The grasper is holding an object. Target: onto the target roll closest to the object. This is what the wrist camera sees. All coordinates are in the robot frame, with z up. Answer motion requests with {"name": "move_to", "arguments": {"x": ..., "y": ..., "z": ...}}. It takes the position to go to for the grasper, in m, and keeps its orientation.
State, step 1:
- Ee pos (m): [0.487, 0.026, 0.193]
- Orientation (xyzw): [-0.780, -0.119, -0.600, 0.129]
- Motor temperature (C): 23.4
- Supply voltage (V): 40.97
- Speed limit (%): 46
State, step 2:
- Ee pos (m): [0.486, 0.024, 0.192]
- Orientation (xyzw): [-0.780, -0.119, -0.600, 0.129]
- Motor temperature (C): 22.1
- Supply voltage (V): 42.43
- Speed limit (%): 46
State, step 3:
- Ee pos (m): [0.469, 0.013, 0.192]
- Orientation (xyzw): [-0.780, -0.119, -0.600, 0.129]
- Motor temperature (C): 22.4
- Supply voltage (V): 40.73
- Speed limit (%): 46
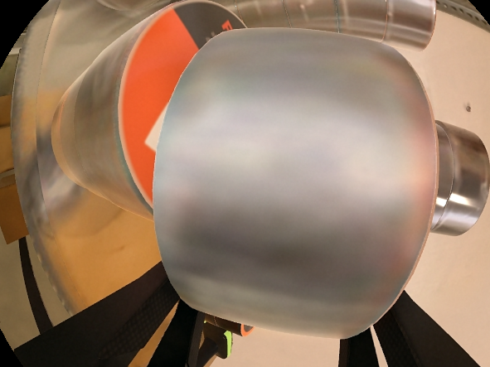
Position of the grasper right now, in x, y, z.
[0.469, 0.013, 0.192]
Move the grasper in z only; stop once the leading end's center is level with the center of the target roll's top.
{"name": "move_to", "arguments": {"x": 0.469, "y": 0.013, "z": 0.179}}
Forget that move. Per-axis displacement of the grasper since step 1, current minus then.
[-0.018, -0.013, -0.001]
